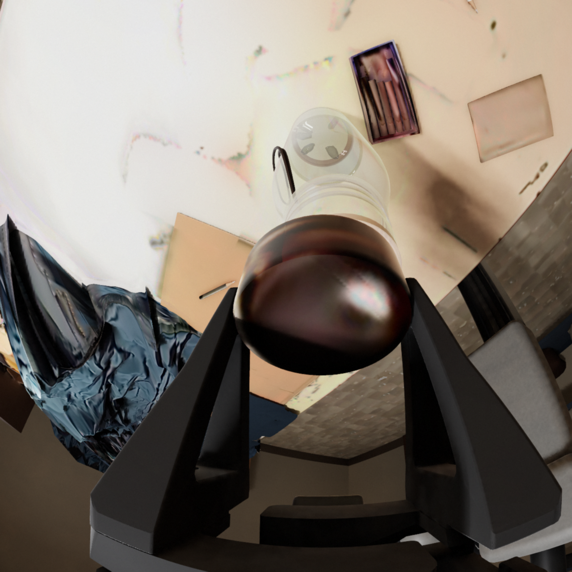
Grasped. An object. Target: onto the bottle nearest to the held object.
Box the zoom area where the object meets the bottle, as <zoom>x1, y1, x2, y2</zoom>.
<zoom>180, 170, 430, 420</zoom>
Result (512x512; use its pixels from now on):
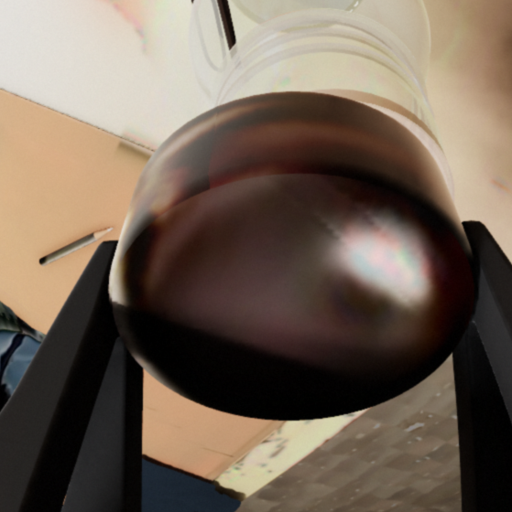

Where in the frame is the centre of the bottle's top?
(332, 214)

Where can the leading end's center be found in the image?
(291, 234)

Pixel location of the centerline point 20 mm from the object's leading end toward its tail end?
(293, 325)

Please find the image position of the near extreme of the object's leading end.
(275, 88)

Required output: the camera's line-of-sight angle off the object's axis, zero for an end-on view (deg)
40 degrees

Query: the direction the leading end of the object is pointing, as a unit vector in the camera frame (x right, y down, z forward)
[0.07, -0.65, 0.75]

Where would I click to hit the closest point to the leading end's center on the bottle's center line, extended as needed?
(336, 249)

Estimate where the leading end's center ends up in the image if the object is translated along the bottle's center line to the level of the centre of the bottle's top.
(290, 199)

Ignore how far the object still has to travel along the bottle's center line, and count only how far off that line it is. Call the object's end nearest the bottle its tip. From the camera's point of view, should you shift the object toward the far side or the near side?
The far side

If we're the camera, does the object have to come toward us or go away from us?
away from us
